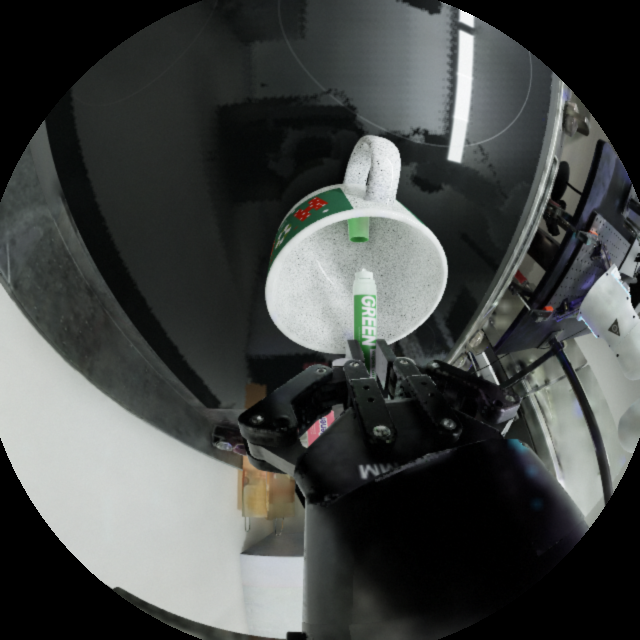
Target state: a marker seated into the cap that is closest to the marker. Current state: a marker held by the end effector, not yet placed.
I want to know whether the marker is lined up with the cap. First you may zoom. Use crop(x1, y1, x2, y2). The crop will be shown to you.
crop(270, 210, 400, 340)
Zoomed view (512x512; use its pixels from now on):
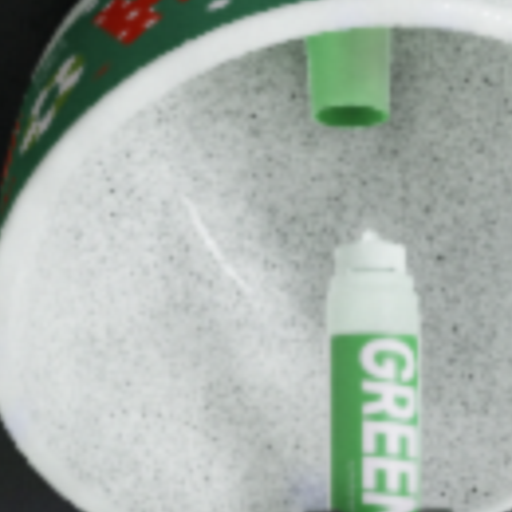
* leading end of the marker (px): [369, 230]
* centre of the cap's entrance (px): [350, 116]
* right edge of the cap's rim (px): [385, 116]
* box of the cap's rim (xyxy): [314, 104, 385, 127]
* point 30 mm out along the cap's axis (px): [351, 259]
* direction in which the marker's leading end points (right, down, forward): [0.00, -1.00, 0.02]
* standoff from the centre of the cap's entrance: 24.9 mm
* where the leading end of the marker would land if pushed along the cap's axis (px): [367, 109]
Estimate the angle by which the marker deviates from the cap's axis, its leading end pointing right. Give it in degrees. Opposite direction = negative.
-1
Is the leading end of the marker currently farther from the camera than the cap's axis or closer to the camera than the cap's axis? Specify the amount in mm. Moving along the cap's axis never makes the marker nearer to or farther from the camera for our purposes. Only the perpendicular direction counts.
Unclear from this view: somewhere between 12.0 mm closer and 1.0 mm closer. A closer look or another angle would help.
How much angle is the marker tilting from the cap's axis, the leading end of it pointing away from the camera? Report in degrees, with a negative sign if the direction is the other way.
2
